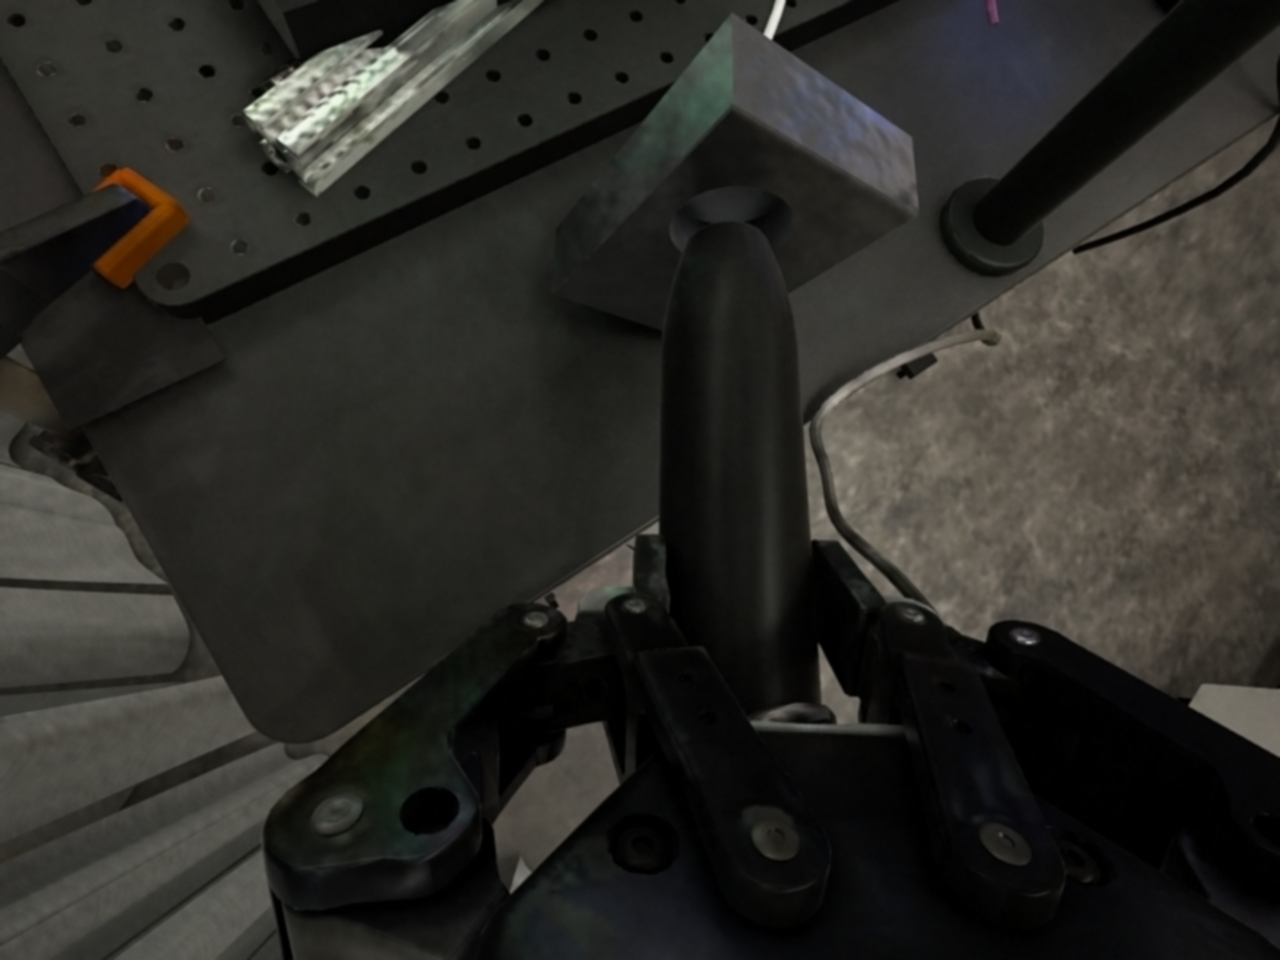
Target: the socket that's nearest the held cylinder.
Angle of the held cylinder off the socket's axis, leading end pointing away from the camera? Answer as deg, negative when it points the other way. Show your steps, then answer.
Leading end at [725, 245]
50 mm back along its center line: [728, 395]
If it were straight, that would be at [726, 399]
The difference has a component of 3.5 px towards the camera
At about 1.34 px/mm, that's 3.5 / 1.34 = 2.6 mm
Its rear end leans asin(2.6 / 50) = 3° that way, so its leading end points away from the camera
Final answer: 3
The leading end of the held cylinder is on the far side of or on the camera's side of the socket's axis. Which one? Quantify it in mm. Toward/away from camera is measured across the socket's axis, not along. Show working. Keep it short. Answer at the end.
Leading end at [725, 245], socket at [731, 229]
Gap along the axis ≈ 10.3 mm
Pushed straight in, it lands at [725, 216]
Its miss has a component of 13.3 px towards the camera
Scale that way ≈ 2.04 px/mm
Offset = 13.3 / 2.04 = 6.5 mm
Final answer: camera's side, 6.5 mm
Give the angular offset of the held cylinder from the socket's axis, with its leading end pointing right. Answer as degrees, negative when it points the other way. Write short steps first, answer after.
Leading end at [725, 245]
50 mm back along its center line: [728, 395]
If it were straight, that would be at [726, 399]
The difference has a component of 2.2 px right
At about 3.57 px/mm, that's 2.2 / 3.57 = 0.6 mm
Its rear end leans asin(0.6 / 50) = 1° that way, so its leading end points left
Final answer: -1
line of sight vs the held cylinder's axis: 52 degrees
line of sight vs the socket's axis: 54 degrees
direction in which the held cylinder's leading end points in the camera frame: [0.02, -0.95, 0.30]
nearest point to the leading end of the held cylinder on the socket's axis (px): [731, 257]
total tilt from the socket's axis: 3 degrees
